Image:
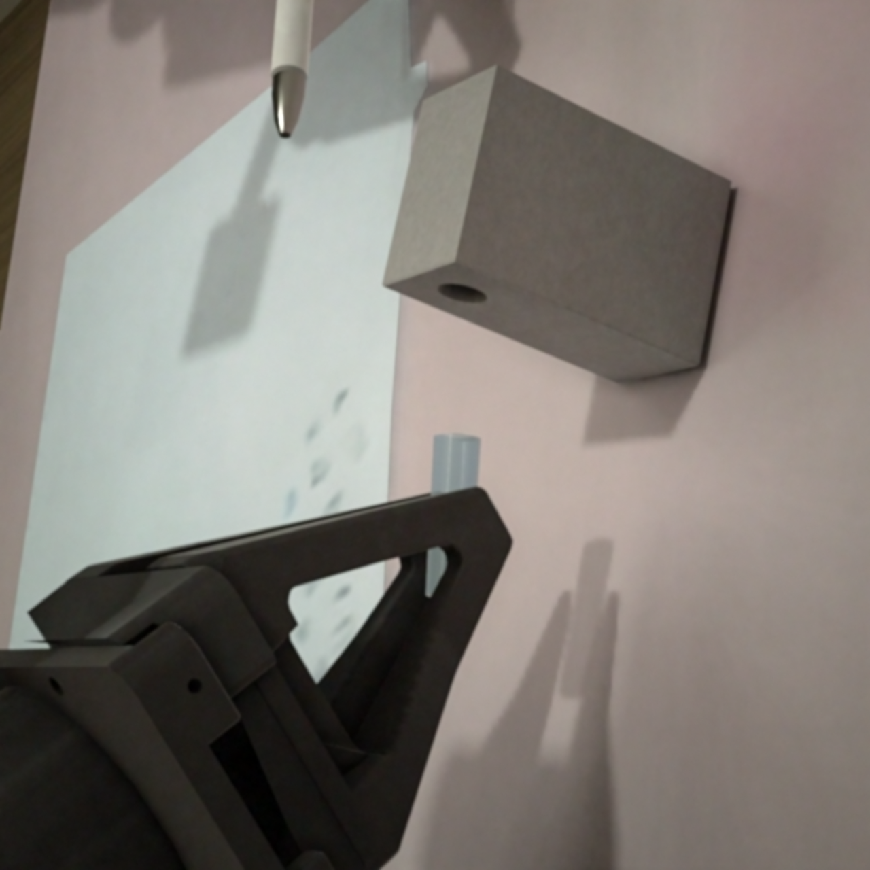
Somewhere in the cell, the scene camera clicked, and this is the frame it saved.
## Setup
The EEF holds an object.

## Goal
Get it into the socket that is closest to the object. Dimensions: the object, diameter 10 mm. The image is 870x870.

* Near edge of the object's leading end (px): x=458, y=431
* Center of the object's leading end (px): x=457, y=435
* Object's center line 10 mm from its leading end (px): x=454, y=482
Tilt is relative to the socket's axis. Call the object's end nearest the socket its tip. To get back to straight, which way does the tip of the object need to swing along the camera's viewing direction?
Away from the camera
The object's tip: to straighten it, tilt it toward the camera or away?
Away, by 6°.
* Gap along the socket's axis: 28 mm
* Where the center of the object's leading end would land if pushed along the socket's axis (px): x=483, y=311
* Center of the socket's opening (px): x=462, y=293
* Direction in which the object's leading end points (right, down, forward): [0.06, -0.99, 0.16]
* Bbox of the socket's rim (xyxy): [436, 283, 487, 303]
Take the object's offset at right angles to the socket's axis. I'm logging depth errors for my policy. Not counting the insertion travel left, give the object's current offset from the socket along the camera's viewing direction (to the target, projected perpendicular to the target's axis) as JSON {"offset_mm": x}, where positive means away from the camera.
{"offset_mm": 9}
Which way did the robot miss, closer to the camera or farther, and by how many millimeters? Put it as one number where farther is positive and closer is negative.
+9 mm
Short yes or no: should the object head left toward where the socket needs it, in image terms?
Yes
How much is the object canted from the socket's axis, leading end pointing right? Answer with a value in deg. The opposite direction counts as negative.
-9
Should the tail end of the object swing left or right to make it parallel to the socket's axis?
Left
